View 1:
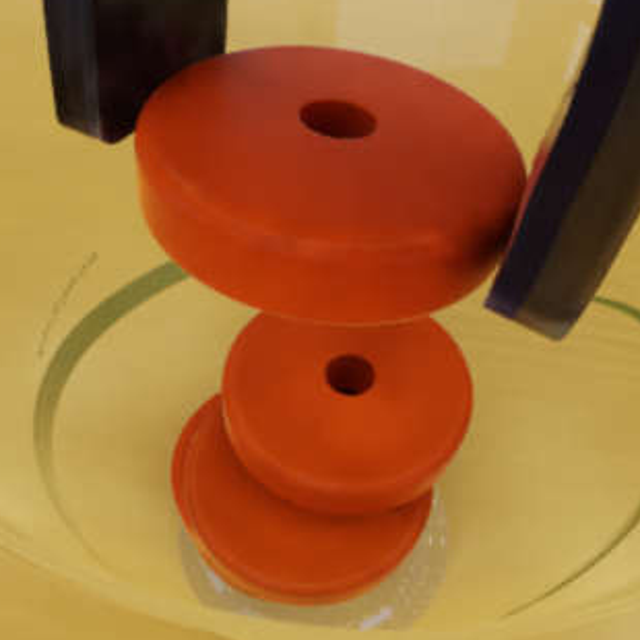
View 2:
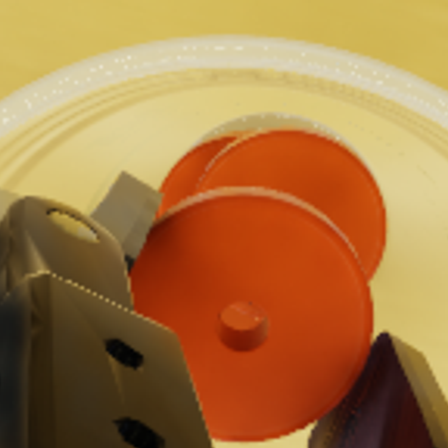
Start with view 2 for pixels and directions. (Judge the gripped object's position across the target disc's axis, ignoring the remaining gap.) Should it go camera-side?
Yes.

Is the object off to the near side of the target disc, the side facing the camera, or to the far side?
far

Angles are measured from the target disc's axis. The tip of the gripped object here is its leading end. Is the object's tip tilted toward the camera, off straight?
No.

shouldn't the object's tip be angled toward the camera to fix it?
yes

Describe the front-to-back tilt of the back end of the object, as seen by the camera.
Leaning toward the camera

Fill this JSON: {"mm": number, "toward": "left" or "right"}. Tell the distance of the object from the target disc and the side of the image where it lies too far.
{"mm": 5.5, "toward": "left"}

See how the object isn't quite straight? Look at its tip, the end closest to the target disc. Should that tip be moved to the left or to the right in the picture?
Right

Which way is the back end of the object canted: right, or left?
It's canted right.
